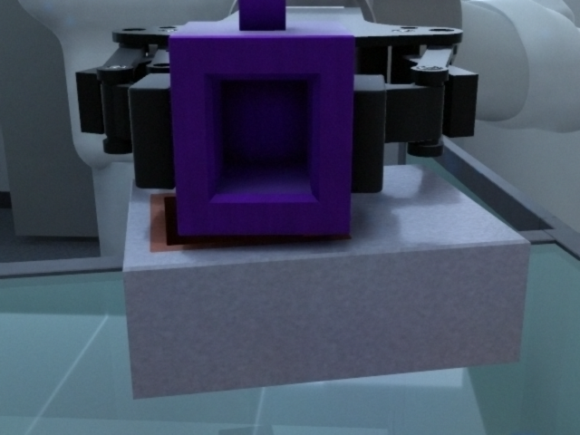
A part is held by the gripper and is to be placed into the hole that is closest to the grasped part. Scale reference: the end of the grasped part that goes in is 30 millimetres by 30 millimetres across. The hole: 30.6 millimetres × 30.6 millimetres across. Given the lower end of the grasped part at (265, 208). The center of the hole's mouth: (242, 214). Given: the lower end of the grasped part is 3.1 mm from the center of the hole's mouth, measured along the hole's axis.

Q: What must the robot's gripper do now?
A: Turn the part 9° counterclockwise, as seen from its top. Shift the part 4.6 mm left and 6.1 mm farther from the camera. Then guide it straight in.
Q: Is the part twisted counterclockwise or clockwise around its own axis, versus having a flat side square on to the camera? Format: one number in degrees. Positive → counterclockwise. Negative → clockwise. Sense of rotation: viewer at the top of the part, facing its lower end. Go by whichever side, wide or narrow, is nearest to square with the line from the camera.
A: -1
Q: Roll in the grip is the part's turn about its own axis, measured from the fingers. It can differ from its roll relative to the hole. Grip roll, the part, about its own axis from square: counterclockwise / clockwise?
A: Counterclockwise
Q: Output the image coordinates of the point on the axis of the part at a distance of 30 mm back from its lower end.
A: (263, 50)
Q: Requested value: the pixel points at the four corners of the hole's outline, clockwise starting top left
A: (164, 197), (302, 189), (333, 234), (166, 245)
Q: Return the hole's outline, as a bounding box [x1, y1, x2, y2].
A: [164, 189, 333, 245]
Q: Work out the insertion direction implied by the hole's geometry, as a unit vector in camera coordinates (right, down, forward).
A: [0.01, 0.95, 0.32]
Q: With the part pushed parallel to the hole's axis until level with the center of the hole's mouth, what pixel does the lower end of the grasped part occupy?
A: (265, 223)
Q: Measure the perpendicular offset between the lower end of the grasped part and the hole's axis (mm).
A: 7.6 mm
